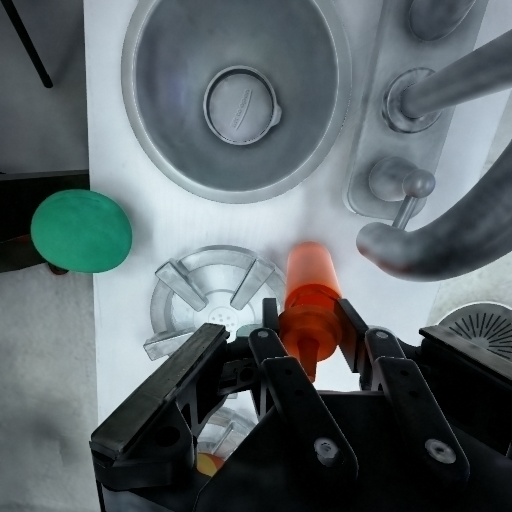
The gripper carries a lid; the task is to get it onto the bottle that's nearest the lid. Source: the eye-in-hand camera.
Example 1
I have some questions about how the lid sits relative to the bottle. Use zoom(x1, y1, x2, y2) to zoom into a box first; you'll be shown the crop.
zoom(230, 250, 380, 400)
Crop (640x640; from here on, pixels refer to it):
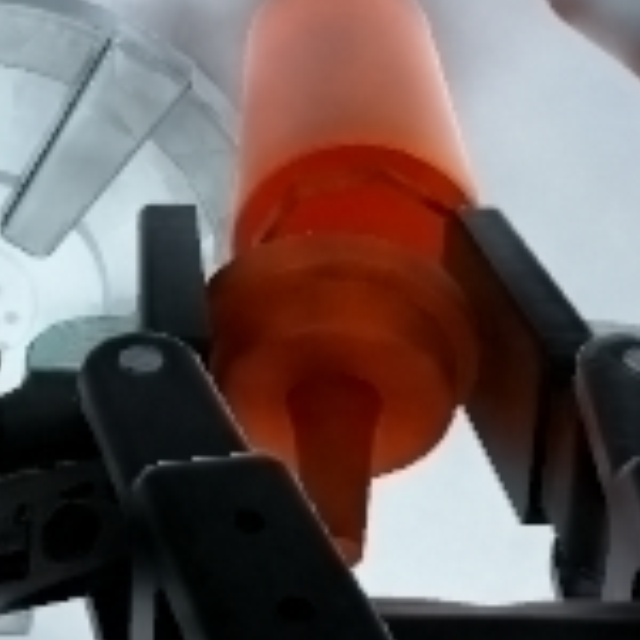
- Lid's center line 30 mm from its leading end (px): [350, 546]
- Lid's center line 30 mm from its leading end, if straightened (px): [358, 488]
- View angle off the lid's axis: 47°
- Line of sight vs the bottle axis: 29°

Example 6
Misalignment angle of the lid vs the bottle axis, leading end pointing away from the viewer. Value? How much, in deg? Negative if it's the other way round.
-15

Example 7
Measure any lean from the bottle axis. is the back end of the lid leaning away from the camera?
yes
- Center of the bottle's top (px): [359, 271]
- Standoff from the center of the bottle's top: 14.5 mm
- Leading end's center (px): [330, 332]
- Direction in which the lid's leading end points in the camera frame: [0.07, -0.54, 0.84]

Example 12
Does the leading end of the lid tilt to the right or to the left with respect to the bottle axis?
Right

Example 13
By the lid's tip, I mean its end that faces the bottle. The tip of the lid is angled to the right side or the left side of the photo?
It is angled to the right side.

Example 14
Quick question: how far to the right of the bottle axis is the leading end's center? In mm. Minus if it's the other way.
-5.3

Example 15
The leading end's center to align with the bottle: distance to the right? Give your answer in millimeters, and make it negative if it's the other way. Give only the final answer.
5.3
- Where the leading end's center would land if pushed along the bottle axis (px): [319, 275]
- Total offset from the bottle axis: 5.3 mm
